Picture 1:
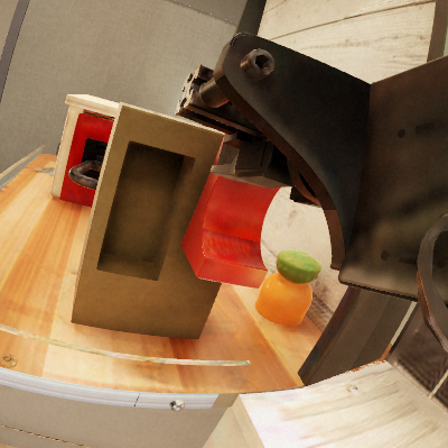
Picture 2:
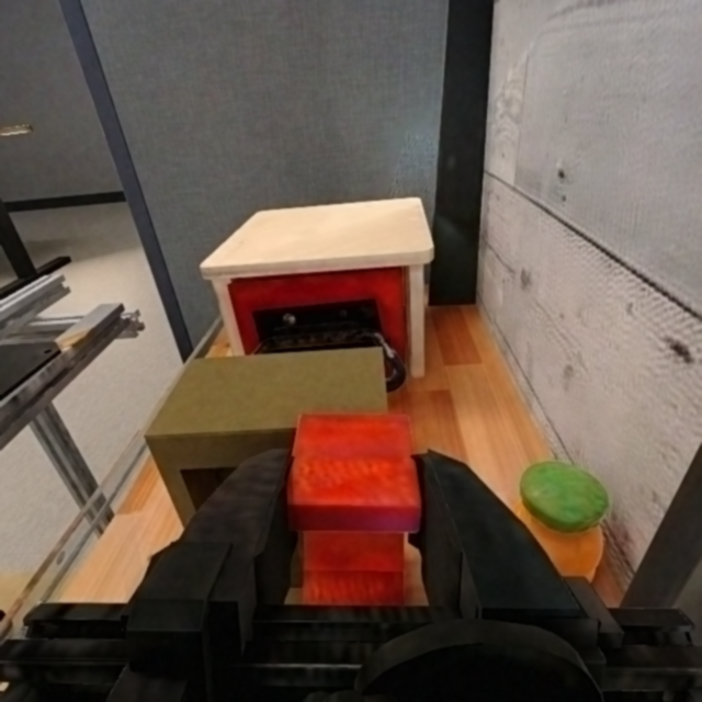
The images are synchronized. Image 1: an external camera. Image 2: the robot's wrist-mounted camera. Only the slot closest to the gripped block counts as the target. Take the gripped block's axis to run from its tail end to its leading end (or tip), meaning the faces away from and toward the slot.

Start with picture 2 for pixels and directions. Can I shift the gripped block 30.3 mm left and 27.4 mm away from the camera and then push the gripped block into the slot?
Not yet. Roll the gripped block 4° counterclockwise, as seen from its tail end. Then make that move, and guide it straight in.

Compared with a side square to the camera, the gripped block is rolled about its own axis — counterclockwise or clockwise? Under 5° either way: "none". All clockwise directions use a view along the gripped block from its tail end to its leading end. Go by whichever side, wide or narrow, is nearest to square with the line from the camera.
none
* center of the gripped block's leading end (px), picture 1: (232, 193)
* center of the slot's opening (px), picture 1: (143, 216)
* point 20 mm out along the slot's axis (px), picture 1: (149, 235)
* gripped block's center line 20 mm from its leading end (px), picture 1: (250, 208)
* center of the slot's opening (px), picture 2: (249, 534)
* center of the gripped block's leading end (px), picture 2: (354, 491)
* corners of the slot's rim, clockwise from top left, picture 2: (179, 469), (278, 464), (307, 587), (227, 589)
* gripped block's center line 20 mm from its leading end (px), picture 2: (353, 552)
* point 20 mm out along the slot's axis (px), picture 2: (234, 595)
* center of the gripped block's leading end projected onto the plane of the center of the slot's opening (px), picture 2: (354, 488)
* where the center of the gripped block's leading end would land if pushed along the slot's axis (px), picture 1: (231, 193)

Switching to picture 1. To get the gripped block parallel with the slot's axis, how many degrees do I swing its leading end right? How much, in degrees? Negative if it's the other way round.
0
